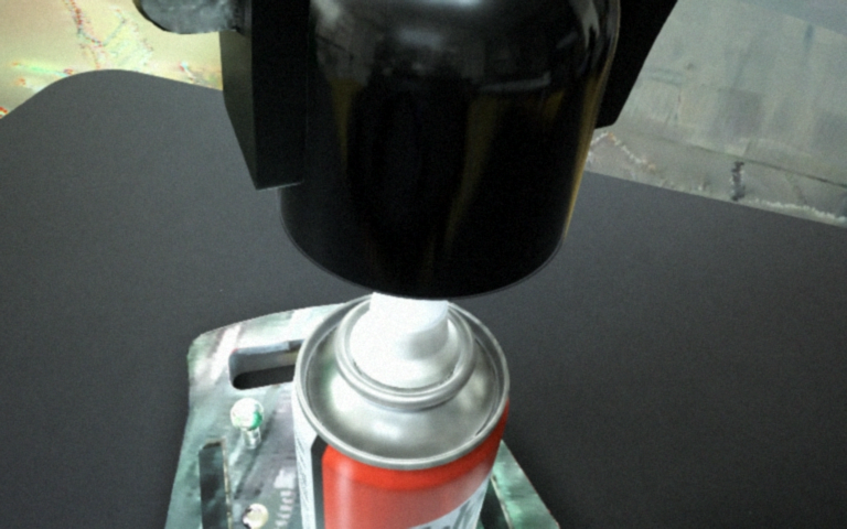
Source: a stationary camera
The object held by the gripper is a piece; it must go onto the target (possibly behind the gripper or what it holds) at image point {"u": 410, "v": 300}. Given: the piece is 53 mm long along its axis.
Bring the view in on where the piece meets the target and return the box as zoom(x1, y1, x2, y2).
zoom(170, 0, 690, 520)
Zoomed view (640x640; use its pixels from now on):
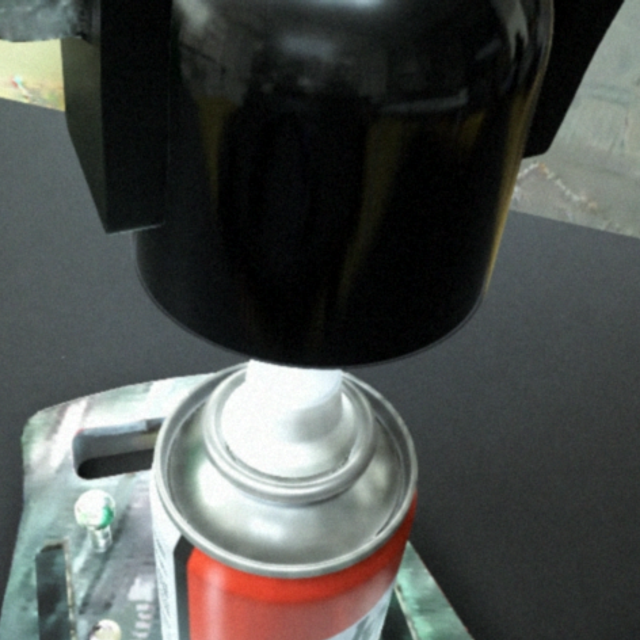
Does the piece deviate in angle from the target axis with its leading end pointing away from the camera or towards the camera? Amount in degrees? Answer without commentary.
towards, 2°
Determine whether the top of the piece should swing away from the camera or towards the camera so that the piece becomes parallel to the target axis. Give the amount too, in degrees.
towards, 2°
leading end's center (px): (312, 245)
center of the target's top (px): (295, 369)
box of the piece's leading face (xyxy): [131, 153, 489, 371]
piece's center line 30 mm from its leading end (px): (331, 51)
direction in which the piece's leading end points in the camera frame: [-0.08, 0.74, 0.67]
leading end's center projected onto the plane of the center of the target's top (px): (299, 370)
